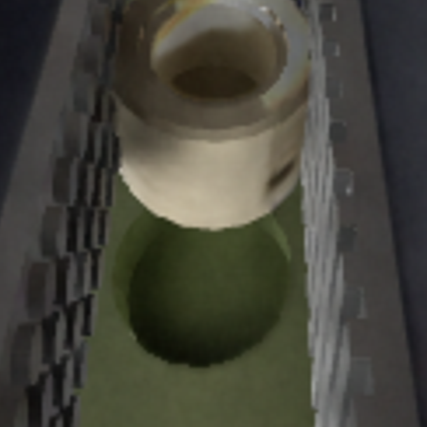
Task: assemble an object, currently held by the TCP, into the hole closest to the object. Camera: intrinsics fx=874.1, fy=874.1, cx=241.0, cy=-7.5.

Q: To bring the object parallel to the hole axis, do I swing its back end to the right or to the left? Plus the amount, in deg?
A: left, 9°
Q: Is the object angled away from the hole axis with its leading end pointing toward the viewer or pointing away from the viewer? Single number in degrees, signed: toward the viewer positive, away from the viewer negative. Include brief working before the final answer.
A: Leading end at (211, 147)
10 mm back along its center line: (212, 89)
If it were straight, that would be at (198, 100)
The difference has a component of 6.8 px away from the viewer
At about 9.39 px/mm, that's 6.8 / 9.39 = 0.7 mm
Its back end leans asin(0.7 / 10) = 4° that way, so its leading end points toward the viewer
Answer: 4
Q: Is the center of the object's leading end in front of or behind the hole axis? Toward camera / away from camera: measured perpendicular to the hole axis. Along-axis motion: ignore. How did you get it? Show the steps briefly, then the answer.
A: Leading end at (211, 147), hole at (201, 270)
Gap along the axis ≈ 29.6 mm
Pushed straight in, it lands at (240, 246)
Its miss has a component of 8.0 px away from the viewer
Scale that way ≈ 7.6 px/mm
Offset = 8.0 / 7.6 = 1.1 mm
Answer: behind
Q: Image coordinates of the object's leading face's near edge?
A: (243, 229)
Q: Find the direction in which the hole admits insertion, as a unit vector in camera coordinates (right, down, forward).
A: [0.10, 0.58, 0.81]
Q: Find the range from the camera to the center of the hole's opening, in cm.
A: 11.7 cm
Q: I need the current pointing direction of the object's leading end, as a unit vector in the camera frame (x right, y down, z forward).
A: [-0.03, 0.68, 0.74]
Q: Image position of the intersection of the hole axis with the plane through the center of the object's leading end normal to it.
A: (162, 176)
